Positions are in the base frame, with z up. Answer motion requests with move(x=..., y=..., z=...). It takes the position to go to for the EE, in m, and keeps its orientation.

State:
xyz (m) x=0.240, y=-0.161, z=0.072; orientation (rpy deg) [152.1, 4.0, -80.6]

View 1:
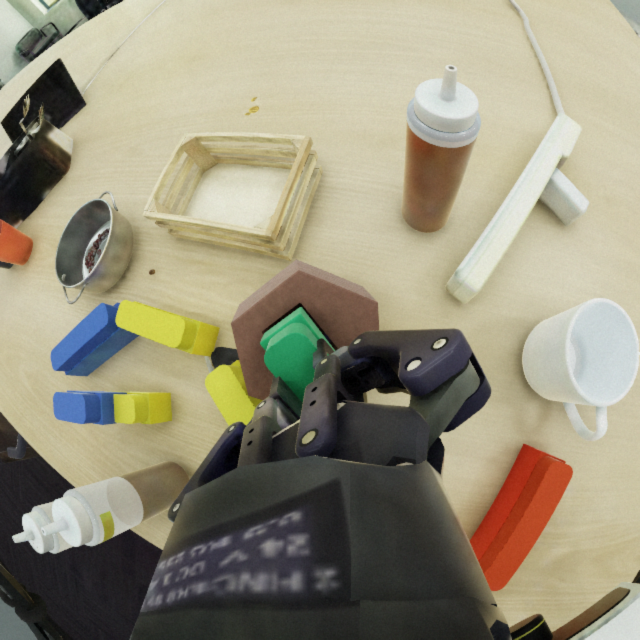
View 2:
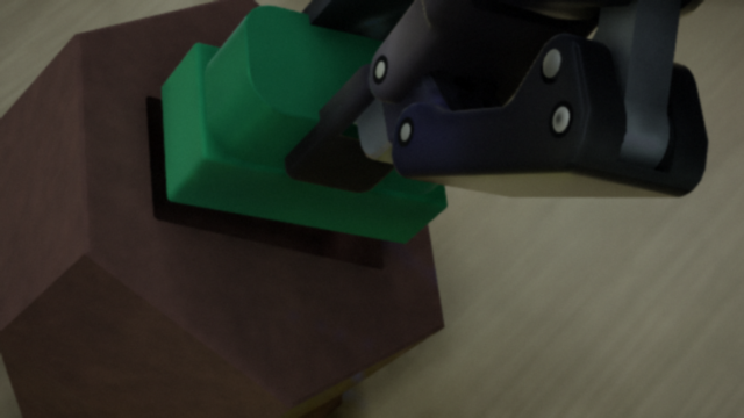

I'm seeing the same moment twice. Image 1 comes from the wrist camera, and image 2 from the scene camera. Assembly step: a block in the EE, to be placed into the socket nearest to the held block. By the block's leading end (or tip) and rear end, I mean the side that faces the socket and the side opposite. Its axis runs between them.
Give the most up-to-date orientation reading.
[152.1, 4.0, -80.6]
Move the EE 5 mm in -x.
move(x=0.235, y=-0.161, z=0.072)
